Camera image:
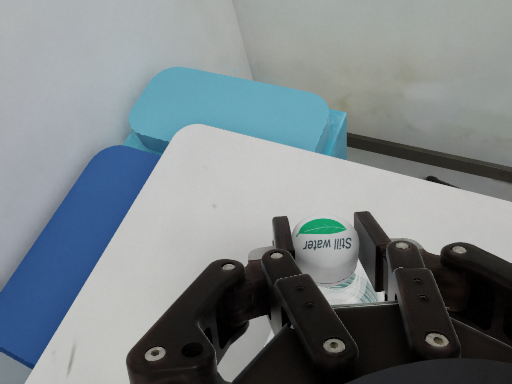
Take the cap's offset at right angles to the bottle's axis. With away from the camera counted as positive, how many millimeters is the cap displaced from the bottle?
2.2 mm
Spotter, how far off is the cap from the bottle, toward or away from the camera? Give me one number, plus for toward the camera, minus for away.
-2.2 mm
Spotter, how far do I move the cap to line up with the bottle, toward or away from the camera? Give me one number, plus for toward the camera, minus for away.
+2.2 mm
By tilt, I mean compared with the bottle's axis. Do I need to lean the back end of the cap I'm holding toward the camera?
Yes.
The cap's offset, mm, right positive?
-5.3 mm
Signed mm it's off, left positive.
5.3 mm
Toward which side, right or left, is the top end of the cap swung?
right
